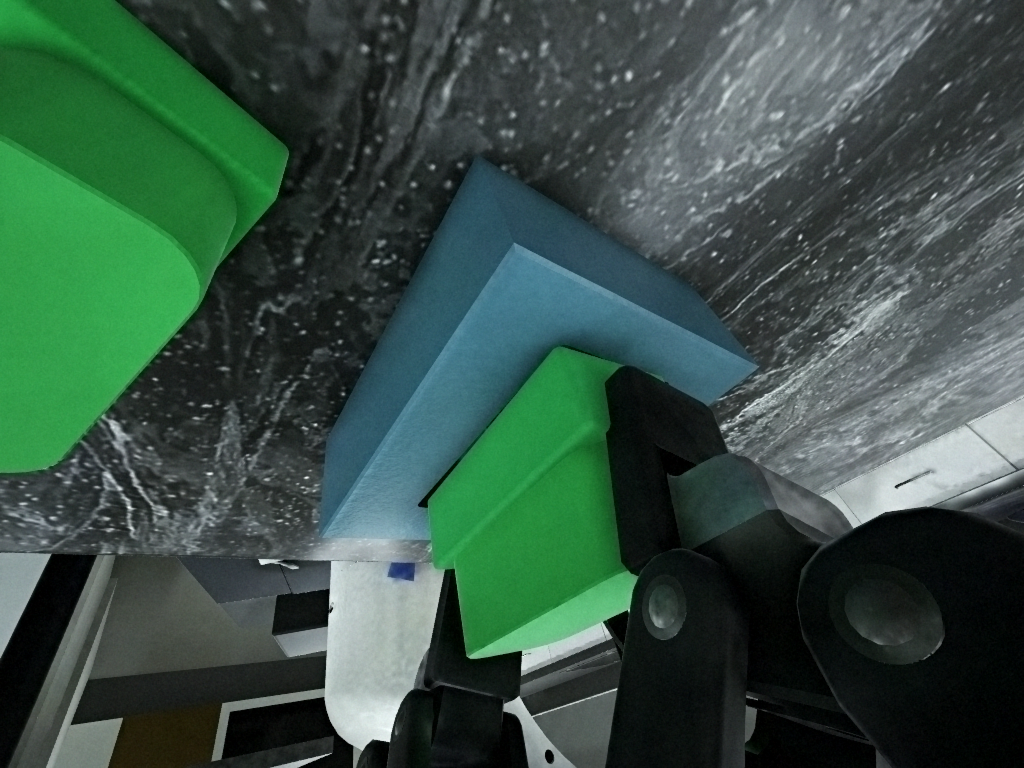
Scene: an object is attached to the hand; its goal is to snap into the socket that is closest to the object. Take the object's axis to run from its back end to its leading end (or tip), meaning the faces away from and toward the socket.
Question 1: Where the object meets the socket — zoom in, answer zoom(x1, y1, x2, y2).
zoom(320, 210, 800, 690)
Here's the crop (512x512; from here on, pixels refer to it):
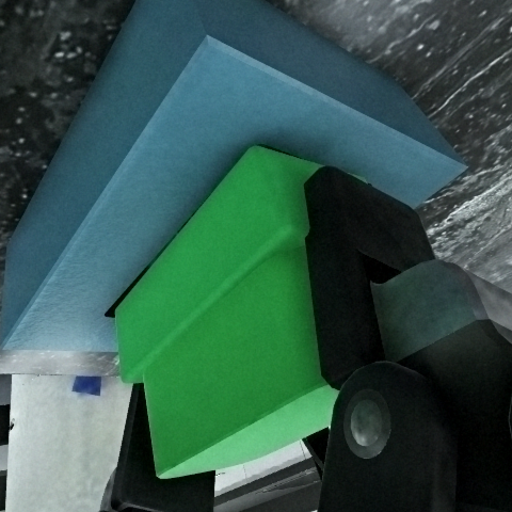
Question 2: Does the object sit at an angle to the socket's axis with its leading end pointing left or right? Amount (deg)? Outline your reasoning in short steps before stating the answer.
Leading end at (227,251)
30 mm back along its center line: (266,382)
If it were straight, that would be at (266,382)
The difference has a component of 0.7 px right
At about 5.2 px/mm, that's 0.7 / 5.2 = 0.1 mm
Its back end leans asin(0.1 / 30) = 0° that way
=> 0 deg
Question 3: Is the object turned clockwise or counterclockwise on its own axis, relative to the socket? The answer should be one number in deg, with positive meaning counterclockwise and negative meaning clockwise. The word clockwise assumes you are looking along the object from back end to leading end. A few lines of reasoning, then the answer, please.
Across its leading end, its midline runs from (168,243) to (276,257)
Matched to the socket, that would run from (170,241) to (275,259)
So it's rolled about 3° counterclockwise
=> +3
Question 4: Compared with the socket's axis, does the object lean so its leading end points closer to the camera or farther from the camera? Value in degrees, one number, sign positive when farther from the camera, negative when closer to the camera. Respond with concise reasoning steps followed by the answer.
Leading end at (227,251)
30 mm back along its center line: (266,382)
If it were straight, that would be at (266,382)
The difference has a component of 0.9 px farther from the camera
At about 1.42 px/mm, that's 0.9 / 1.42 = 0.6 mm
Its back end leans asin(0.6 / 30) = 1° that way, so its leading end points closer to the camera
=> -1
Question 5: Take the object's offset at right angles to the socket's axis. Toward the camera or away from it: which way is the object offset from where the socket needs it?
Toward
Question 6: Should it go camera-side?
No.
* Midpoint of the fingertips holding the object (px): (254,270)
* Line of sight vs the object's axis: 61 deg
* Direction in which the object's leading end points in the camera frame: [-0.22, -0.75, 0.62]
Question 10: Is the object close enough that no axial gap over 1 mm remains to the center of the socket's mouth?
Yes
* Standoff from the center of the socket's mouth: 0.7 mm
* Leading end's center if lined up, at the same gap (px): (227,259)
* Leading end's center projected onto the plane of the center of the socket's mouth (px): (226,248)
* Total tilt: 1 deg
